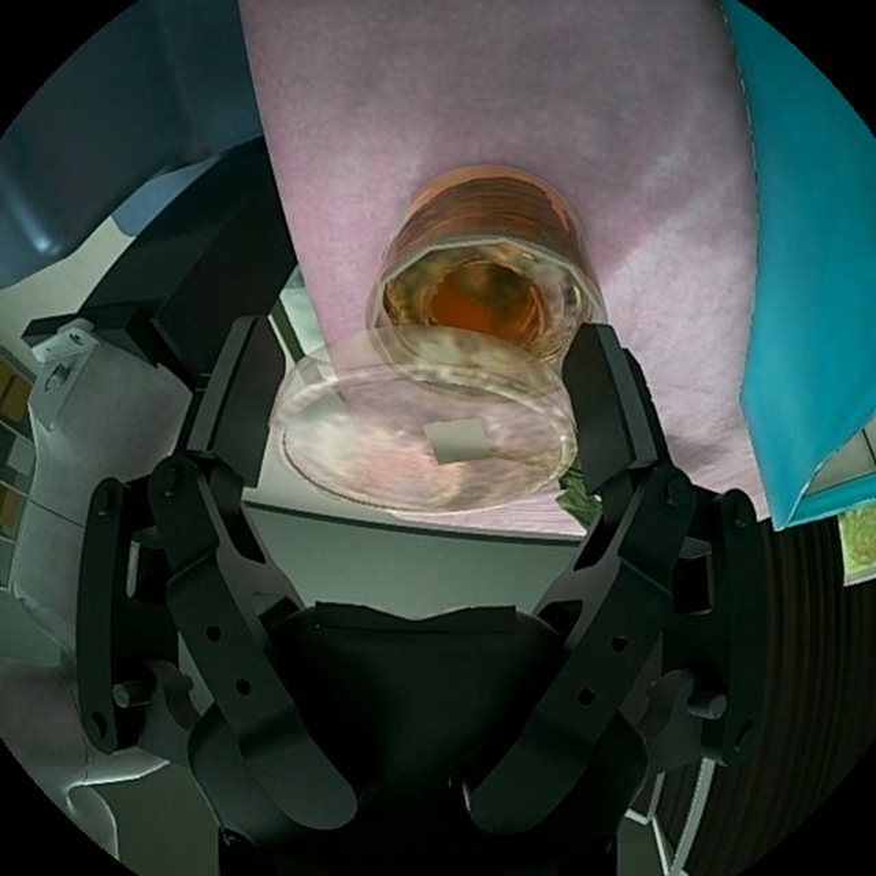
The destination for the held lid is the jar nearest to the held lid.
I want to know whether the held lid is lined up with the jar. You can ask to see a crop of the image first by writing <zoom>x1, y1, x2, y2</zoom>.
<zoom>170, 60, 690, 580</zoom>
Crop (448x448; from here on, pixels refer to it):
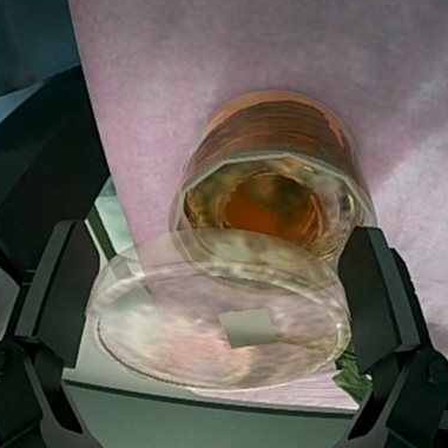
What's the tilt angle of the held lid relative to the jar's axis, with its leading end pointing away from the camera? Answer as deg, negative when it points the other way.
4
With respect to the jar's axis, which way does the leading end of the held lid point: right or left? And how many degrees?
left, 6°
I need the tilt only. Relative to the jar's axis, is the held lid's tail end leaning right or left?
right
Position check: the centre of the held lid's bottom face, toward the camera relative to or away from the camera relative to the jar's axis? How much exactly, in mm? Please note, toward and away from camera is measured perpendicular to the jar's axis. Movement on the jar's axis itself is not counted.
away, 4.1 mm
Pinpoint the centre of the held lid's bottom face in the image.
[218, 323]
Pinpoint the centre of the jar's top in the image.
[272, 238]
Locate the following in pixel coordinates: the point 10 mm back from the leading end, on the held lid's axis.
[217, 349]
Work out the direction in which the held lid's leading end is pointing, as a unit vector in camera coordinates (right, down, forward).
[0.01, -0.87, 0.50]
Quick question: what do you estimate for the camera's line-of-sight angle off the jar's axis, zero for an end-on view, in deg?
48°
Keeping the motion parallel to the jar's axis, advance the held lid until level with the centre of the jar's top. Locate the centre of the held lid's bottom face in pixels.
[230, 240]
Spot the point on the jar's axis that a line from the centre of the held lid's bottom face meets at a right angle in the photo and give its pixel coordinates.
[267, 323]
